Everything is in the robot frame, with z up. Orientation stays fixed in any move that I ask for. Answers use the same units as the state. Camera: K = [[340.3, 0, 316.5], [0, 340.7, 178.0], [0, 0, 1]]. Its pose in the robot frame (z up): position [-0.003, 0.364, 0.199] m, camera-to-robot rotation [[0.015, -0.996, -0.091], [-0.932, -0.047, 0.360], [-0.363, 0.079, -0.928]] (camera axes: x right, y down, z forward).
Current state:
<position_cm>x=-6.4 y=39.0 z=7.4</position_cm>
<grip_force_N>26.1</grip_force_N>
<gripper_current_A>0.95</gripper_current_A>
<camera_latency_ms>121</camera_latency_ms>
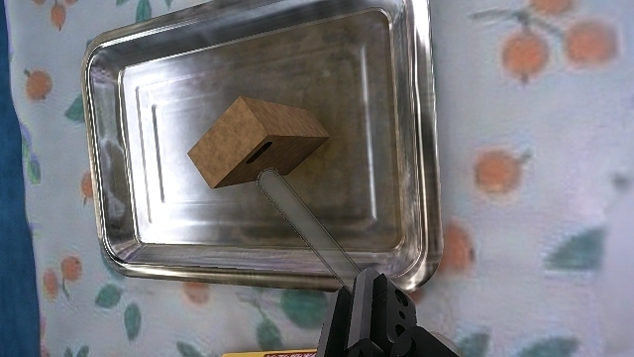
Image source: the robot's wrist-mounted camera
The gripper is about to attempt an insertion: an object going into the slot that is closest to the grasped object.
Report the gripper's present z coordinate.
7.4 cm
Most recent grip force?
26.1 N
